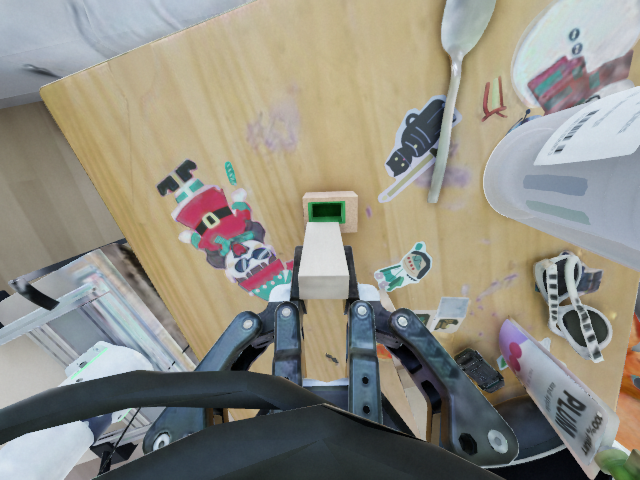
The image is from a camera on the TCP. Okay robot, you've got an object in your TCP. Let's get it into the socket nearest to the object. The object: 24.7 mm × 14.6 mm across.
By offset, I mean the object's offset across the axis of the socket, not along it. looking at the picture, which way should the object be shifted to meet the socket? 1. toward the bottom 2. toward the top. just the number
2

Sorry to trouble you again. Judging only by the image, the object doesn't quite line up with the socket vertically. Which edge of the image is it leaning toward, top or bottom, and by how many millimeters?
Bottom, 12.6 mm

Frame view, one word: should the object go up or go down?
up

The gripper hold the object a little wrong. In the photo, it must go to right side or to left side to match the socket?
Right side

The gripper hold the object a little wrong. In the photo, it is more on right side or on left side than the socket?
Left side

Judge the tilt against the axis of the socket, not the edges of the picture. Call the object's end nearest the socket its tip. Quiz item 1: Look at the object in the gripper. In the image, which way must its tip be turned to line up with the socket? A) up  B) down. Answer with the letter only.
B
